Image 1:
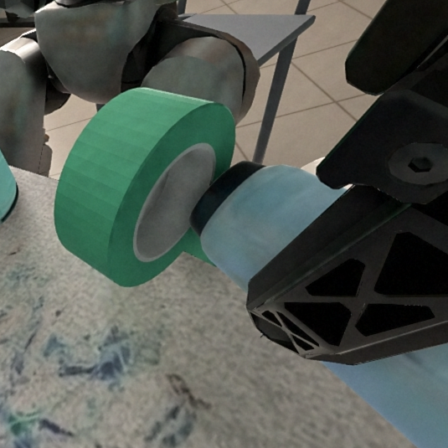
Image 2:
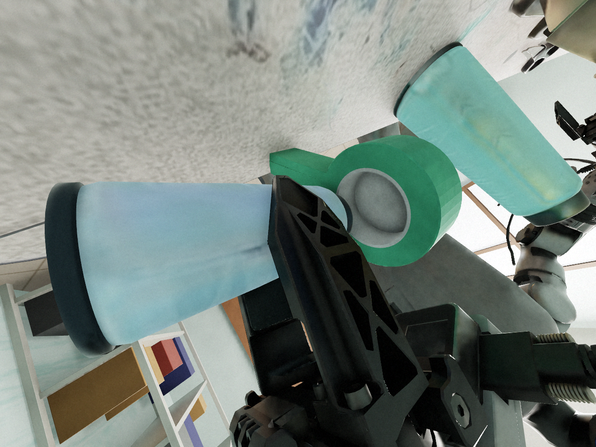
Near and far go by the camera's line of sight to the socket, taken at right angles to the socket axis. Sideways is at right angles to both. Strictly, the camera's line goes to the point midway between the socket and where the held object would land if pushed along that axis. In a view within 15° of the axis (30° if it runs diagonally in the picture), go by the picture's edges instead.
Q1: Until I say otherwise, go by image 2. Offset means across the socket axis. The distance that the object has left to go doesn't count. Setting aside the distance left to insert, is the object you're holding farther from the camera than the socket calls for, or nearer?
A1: Farther

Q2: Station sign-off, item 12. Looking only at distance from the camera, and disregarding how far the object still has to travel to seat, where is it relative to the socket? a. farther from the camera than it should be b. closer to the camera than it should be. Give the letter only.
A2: a

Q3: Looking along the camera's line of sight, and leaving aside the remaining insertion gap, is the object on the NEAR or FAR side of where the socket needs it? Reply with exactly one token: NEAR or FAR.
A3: FAR

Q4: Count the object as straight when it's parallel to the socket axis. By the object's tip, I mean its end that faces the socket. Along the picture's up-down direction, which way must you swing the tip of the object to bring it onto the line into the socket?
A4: Upward

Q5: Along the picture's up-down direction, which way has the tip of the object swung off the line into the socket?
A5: Downward

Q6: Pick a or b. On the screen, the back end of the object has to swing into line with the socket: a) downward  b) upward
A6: a

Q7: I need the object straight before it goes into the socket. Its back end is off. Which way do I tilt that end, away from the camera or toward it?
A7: Away from the camera.
